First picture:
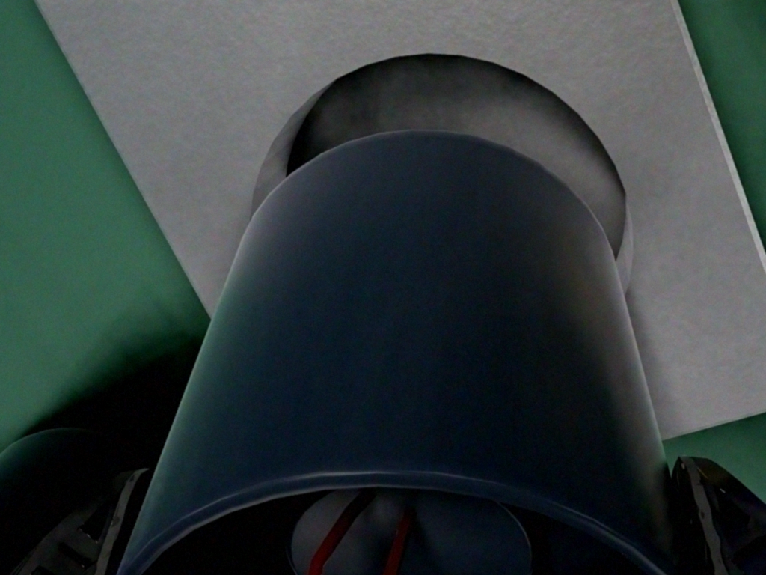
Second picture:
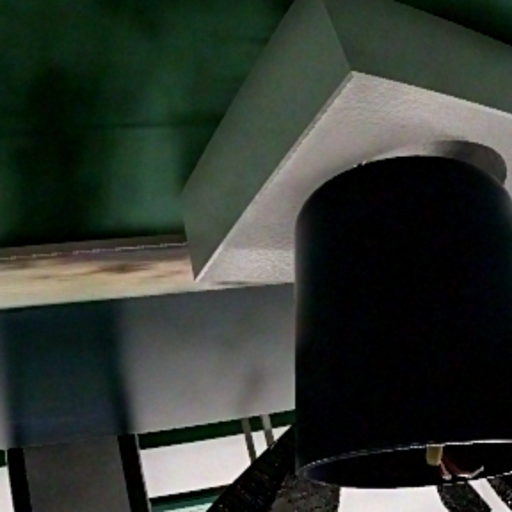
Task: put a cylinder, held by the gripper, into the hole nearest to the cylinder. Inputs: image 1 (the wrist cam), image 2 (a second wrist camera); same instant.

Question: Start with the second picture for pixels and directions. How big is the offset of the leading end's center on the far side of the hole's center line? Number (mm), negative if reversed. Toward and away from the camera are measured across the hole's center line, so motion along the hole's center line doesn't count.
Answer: -5.3
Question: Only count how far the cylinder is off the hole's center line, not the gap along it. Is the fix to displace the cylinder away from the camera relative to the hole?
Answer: Yes
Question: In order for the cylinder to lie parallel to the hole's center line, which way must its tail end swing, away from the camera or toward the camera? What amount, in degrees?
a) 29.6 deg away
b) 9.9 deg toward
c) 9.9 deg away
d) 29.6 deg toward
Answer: c
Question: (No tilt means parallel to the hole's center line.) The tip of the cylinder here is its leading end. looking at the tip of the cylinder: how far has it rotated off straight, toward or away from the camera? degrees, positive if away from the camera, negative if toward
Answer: +9.9°
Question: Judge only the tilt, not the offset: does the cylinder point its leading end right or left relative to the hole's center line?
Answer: Right
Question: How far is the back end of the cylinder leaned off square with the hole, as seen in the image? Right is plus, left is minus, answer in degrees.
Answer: -10.3°
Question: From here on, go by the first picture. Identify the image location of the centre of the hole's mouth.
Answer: (433, 250)
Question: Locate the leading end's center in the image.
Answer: (423, 295)
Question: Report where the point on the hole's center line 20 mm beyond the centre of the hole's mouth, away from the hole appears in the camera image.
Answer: (415, 295)
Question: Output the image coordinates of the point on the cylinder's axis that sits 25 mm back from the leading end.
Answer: (418, 397)
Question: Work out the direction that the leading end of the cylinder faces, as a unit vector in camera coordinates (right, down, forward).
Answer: [0.07, -0.58, 0.81]
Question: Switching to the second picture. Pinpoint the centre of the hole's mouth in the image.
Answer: (403, 208)
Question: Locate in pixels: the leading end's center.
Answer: (404, 223)
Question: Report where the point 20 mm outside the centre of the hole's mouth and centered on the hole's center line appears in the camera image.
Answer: (424, 268)
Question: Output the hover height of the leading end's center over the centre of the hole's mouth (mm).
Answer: 7.3
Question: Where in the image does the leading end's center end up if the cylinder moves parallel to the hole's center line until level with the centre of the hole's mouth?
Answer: (397, 202)
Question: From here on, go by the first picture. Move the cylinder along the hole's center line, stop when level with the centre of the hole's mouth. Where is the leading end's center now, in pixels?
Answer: (430, 279)
